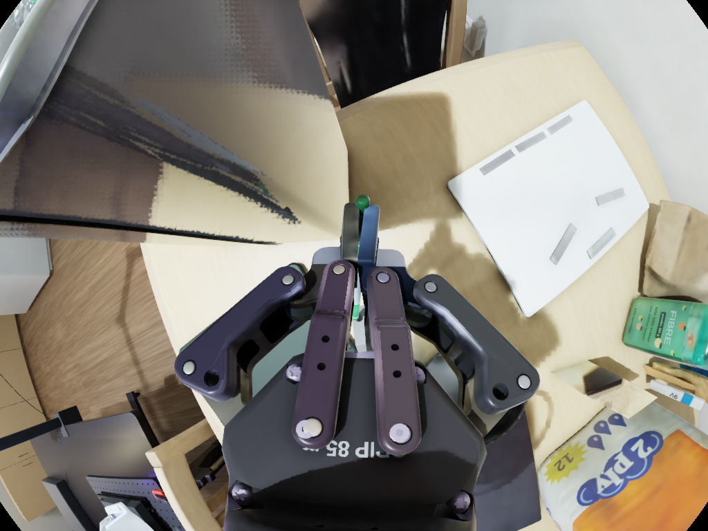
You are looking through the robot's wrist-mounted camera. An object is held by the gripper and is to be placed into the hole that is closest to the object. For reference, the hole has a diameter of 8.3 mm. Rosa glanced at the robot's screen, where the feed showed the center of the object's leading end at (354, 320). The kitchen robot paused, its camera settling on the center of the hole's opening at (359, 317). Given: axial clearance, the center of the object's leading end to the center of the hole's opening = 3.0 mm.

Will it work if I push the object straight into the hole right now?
Not yet. Tilt the object's rear end 6° to the left and 7° away from the viewer, pivoting on its leading end. Shift the object 5 mm to the right and 3 mm away from the viewer. Then guide it straight in.
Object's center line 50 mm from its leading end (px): (355, 303)
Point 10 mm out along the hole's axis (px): (358, 314)
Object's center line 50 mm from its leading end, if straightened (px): (348, 298)
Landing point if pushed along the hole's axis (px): (355, 321)
